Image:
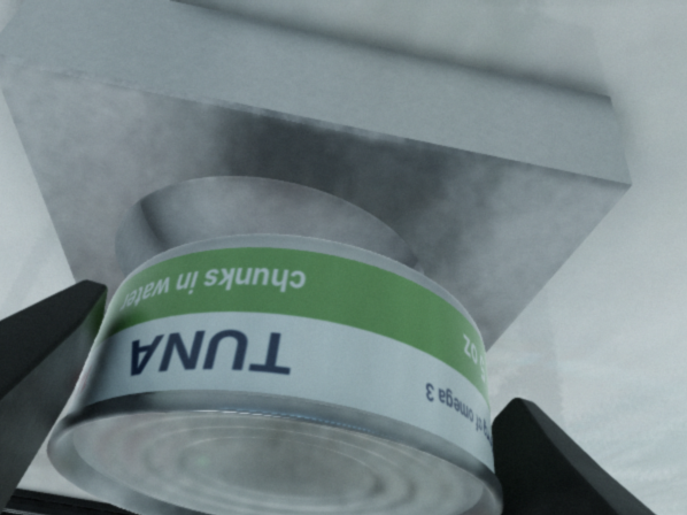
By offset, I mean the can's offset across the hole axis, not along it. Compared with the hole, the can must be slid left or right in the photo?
Left
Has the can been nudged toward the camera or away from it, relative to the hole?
Toward it
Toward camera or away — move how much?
17.0 mm away from the camera.
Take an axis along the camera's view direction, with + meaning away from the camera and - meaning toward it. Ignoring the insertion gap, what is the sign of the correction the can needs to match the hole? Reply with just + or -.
+
